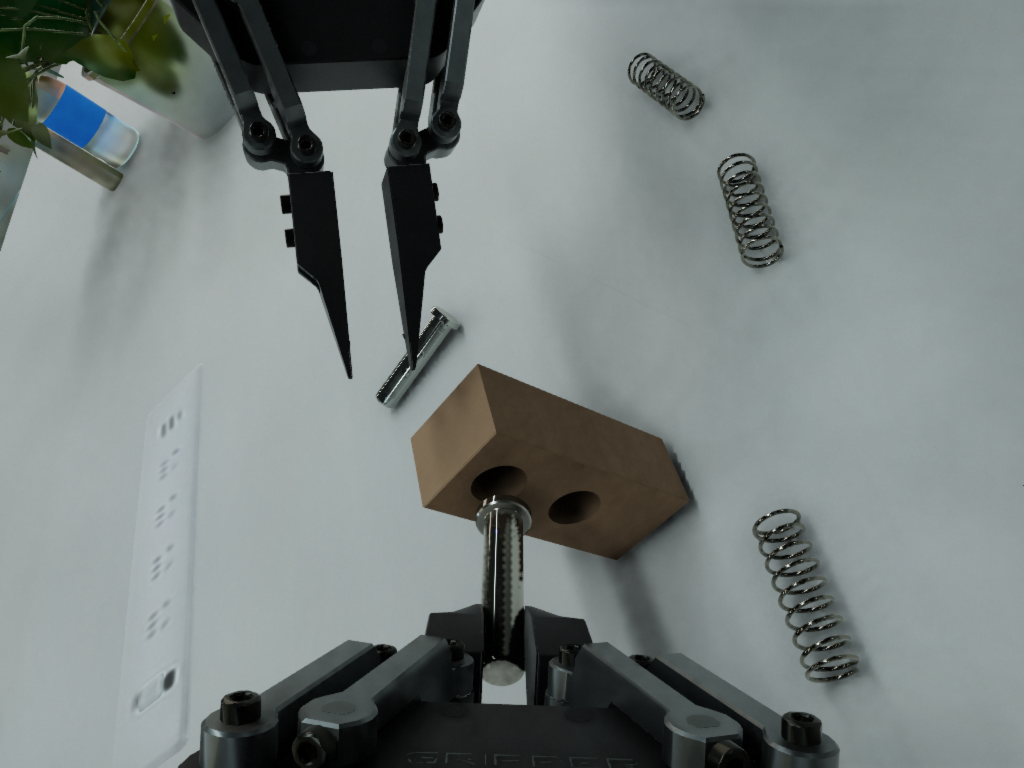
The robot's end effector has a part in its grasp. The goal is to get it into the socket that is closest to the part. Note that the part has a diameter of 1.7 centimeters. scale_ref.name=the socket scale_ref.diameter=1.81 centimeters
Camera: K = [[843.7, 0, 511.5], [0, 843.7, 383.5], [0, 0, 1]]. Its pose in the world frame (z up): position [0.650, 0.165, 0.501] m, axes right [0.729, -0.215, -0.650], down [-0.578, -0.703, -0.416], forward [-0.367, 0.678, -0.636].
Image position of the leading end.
(503, 514)
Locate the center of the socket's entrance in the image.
(499, 484)
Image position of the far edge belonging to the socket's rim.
(503, 500)
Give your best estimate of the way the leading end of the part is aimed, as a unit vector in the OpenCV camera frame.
[0.00, -0.55, 0.84]
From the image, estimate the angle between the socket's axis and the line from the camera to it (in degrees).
54°
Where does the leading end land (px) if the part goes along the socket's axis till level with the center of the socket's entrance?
(496, 488)
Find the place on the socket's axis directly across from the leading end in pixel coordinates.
(506, 510)
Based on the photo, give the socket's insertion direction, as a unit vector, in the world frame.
[0.00, 1.00, 0.00]
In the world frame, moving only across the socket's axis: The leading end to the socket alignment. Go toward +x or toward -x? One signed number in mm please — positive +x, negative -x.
+1.8
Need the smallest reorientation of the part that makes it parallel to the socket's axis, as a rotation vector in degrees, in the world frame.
[18, 0, 0]
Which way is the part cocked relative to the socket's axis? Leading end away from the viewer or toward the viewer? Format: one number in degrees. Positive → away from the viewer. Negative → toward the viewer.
+15
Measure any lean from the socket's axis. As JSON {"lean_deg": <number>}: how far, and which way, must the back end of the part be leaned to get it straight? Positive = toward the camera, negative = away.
{"lean_deg": -15}
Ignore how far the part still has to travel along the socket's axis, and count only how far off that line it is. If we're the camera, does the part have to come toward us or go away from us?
toward us
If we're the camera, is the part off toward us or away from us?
away from us
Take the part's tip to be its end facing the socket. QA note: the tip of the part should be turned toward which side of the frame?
Left
